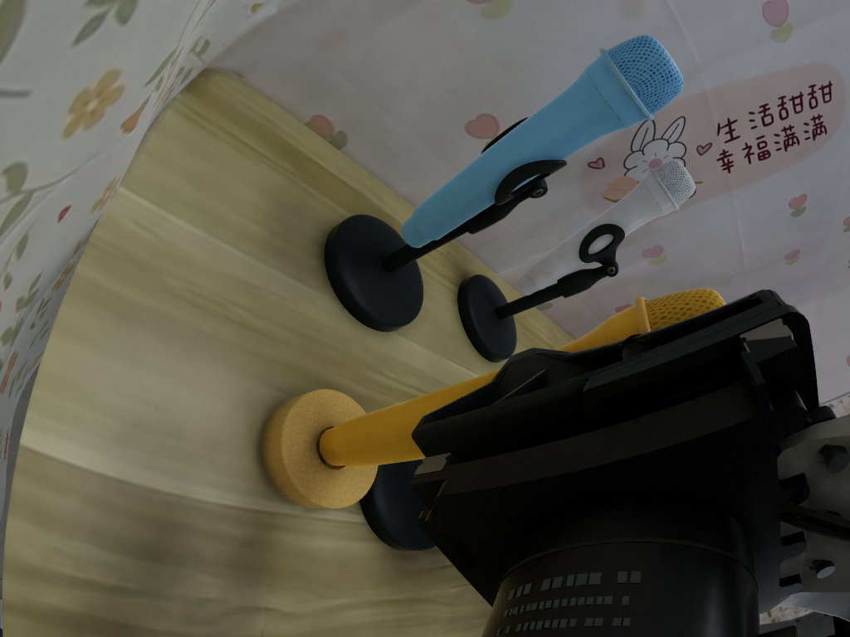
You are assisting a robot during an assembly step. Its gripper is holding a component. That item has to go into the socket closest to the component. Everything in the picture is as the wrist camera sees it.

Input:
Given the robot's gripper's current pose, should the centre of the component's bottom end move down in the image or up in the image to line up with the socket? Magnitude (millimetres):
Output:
0 mm
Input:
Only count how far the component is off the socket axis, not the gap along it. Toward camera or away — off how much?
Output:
2 mm toward the camera.
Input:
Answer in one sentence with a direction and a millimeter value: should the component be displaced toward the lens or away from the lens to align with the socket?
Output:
It should be displaced 2 mm away from the lens.
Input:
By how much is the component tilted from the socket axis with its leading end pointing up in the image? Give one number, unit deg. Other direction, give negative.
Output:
-1
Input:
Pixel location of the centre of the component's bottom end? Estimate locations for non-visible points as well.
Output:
[334, 447]
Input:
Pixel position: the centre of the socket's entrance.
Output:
[334, 447]
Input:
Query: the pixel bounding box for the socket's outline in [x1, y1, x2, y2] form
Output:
[316, 426, 351, 469]
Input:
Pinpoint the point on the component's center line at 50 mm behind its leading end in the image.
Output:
[387, 436]
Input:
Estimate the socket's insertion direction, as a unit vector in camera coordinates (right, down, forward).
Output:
[-0.75, 0.33, 0.58]
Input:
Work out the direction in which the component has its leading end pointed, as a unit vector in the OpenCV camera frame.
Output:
[-0.75, 0.34, 0.57]
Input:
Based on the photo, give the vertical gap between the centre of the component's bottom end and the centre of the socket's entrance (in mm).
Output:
2 mm
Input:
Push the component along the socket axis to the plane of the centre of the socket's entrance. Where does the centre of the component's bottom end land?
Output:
[332, 447]
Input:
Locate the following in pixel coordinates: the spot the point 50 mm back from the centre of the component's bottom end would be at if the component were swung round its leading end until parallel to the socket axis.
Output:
[387, 437]
